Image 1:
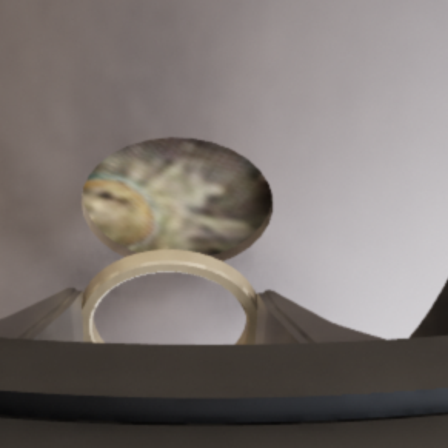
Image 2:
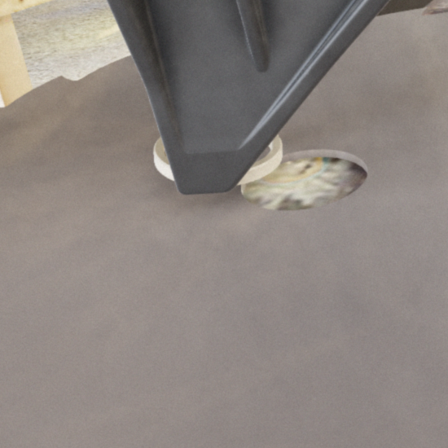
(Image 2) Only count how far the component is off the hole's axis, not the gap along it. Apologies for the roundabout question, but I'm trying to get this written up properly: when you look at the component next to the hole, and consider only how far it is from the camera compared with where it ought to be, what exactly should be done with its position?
Move it closer to the camera

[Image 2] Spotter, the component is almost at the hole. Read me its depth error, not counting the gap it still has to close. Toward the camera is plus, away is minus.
-5.8 mm

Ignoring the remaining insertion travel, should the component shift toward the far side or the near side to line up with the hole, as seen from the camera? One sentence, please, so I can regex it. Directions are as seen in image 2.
It should shift toward the near side.

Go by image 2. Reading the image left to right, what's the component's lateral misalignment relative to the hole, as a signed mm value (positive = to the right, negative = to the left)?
-19.0 mm

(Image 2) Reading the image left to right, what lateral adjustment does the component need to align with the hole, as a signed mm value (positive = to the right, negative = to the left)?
+19.0 mm

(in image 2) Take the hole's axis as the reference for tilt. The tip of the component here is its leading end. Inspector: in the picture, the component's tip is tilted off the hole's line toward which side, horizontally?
Left

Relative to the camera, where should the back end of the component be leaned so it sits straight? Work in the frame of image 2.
Away from the camera

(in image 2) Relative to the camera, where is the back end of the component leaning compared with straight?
Toward the camera

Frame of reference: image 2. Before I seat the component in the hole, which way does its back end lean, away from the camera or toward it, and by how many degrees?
Toward the camera, by 3 degrees.
